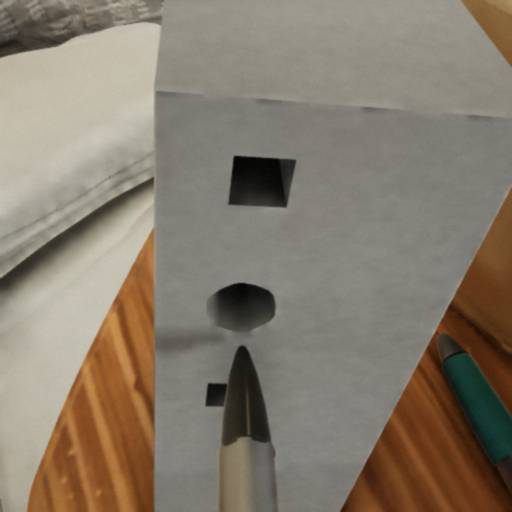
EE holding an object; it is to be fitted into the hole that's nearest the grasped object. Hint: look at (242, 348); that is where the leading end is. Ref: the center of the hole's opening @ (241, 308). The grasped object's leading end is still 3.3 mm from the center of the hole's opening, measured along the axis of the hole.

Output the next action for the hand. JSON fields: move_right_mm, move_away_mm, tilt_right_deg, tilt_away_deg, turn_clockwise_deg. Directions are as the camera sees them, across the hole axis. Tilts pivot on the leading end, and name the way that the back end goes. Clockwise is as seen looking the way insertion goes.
{"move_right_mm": 0.2, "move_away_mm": -6.3, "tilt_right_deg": 1, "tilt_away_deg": 0, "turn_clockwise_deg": 0}
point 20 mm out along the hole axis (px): (247, 418)
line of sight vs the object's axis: 54°
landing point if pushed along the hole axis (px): (241, 332)
